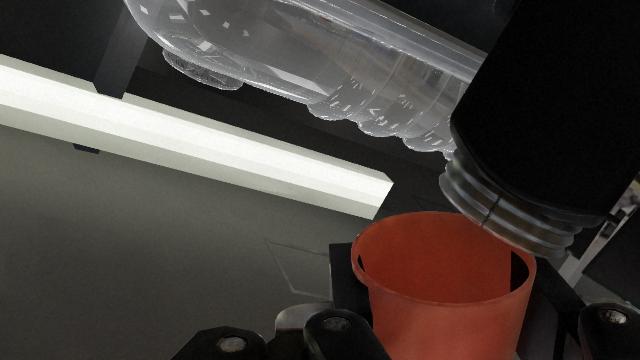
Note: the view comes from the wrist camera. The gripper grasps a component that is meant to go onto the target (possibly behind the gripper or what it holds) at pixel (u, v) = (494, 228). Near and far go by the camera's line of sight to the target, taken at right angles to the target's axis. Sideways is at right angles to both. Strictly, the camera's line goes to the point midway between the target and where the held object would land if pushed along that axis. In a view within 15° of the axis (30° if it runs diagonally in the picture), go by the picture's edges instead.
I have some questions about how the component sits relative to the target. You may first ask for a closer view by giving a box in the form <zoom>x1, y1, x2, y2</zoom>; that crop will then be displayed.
<zoom>310, 60, 610, 360</zoom>
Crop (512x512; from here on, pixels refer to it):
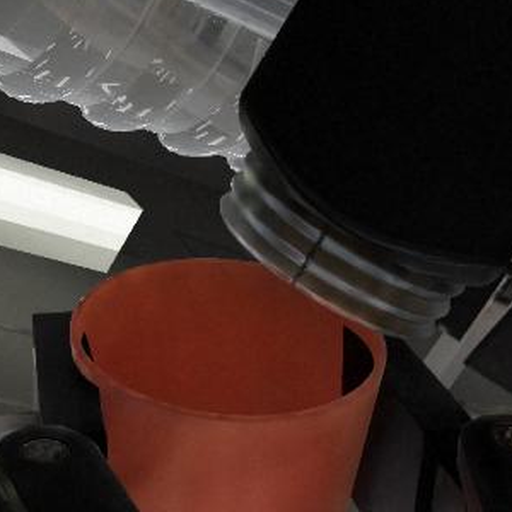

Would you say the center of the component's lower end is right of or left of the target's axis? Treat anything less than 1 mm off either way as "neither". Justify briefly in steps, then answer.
Leading end at [225, 325], target at [314, 287]
Gap along the axis ≈ 9.9 mm
Pushed straight on, it lands at [265, 263]
Its miss has a component of 54.2 px left
Scale that way ≈ 8.06 px/mm
Offset = 54.2 / 8.06 = 6.7 mm
=> Left

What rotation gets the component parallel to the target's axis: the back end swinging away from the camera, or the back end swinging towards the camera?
Towards
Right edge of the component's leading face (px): [387, 362]
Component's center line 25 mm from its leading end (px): [215, 483]
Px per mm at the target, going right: 8.1
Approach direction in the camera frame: [0.46, -0.84, -0.30]
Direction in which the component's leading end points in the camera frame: [-0.02, -0.91, -0.40]
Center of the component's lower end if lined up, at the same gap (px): [273, 349]
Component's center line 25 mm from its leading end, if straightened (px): [132, 473]
